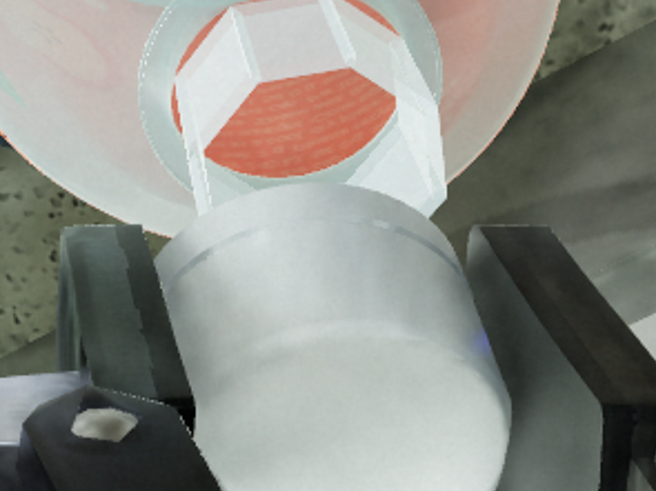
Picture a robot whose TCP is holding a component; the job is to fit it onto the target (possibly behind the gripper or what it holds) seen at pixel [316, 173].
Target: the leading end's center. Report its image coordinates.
(297, 311)

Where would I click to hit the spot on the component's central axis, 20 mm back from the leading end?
(338, 463)

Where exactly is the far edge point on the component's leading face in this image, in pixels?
(332, 424)

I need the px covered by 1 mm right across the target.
10.4

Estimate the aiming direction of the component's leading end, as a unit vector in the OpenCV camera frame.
[0.01, -0.56, 0.83]

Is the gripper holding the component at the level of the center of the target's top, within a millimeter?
No

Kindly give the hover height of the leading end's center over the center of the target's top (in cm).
1.0 cm

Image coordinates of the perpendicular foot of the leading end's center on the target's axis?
(333, 223)

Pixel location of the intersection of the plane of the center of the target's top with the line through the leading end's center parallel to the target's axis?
(283, 257)

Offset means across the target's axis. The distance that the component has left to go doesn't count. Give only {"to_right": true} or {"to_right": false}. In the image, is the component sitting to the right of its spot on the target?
{"to_right": false}

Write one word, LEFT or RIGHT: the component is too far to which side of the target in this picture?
LEFT

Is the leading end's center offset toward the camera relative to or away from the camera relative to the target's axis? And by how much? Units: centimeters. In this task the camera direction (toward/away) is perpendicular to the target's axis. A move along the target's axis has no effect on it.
Away, 0.8 cm

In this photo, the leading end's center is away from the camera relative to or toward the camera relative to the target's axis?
Away

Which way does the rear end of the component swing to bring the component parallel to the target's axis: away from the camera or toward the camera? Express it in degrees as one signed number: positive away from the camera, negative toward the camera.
-9.7

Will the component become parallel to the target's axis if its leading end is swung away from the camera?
Yes

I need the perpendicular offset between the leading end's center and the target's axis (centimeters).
1.0 cm
